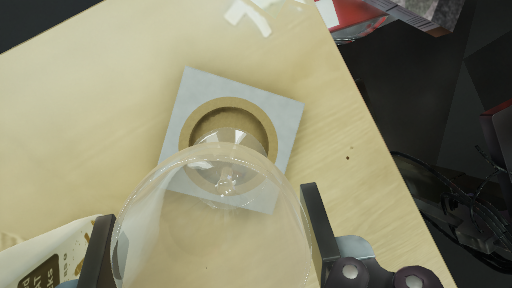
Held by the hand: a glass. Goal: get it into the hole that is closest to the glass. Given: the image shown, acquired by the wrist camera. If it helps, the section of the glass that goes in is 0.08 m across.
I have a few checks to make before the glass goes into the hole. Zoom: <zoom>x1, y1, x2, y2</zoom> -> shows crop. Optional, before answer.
<zoom>130, 48, 370, 288</zoom>
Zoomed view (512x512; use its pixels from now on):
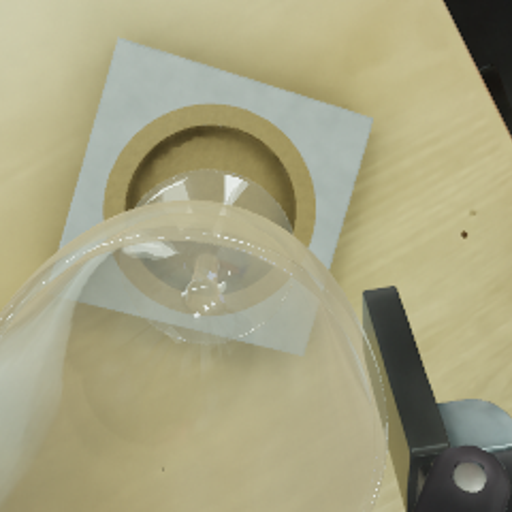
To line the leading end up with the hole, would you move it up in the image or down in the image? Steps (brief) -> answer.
Leading end at (208, 257), hole at (212, 211)
Gap along the axis ≈ 13.1 mm
Pushed straight in, it lands at (205, 253)
Its miss has a component of 41.7 px down in the image
Scale that way ≈ 2.11 px/mm
Offset = 41.7 / 2.11 = 19.8 mm
So: Up
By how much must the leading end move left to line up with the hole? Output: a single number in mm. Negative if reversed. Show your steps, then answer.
Leading end at (208, 257), hole at (212, 211)
Gap along the axis ≈ 13.1 mm
Pushed straight in, it lands at (205, 253)
Its miss has a component of 6.9 px left
Scale that way ≈ 2.12 px/mm
Offset = 6.9 / 2.12 = 3.3 mm
So: -3.3
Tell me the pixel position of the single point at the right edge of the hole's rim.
(296, 209)
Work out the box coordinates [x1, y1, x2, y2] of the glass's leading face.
[119, 169, 296, 343]
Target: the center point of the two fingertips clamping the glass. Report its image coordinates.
(171, 313)
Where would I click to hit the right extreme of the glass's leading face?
(296, 256)
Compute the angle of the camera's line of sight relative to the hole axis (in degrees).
8°
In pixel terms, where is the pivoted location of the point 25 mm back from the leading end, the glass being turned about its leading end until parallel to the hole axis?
(214, 266)
